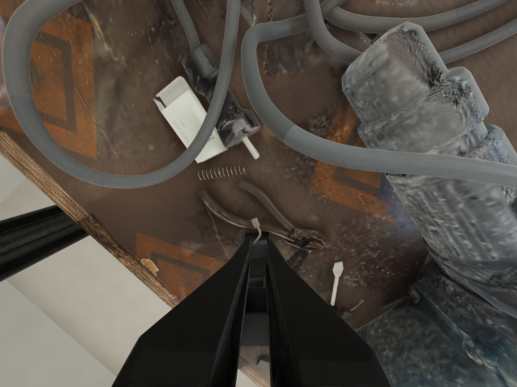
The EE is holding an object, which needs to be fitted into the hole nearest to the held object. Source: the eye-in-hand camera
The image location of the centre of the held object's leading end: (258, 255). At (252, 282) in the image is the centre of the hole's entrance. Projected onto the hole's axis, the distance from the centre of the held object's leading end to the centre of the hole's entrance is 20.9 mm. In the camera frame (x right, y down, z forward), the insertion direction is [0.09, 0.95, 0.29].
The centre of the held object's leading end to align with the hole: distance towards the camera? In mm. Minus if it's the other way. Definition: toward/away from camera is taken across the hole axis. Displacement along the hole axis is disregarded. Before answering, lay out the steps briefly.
Leading end at (258, 255), hole at (252, 282)
Gap along the axis ≈ 20.9 mm
Pushed straight in, it lands at (260, 280)
Its miss has a component of 1.0 px away from the camera
Scale that way ≈ 1.11 px/mm
Offset = 1.0 / 1.11 = 0.9 mm
Answer: 0.9

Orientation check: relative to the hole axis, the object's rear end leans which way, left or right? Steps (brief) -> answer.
Leading end at (258, 255)
20 mm back along its center line: (258, 229)
If it were straight, that would be at (255, 229)
The difference has a component of 3.1 px right
At about 1.54 px/mm, that's 3.1 / 1.54 = 2.0 mm
Its rear end leans asin(2.0 / 20) = 6° that way, so its leading end points left
Answer: Right

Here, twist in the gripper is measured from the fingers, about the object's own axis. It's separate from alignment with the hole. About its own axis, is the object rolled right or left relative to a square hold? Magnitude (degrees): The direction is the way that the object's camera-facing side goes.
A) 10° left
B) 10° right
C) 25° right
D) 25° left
B
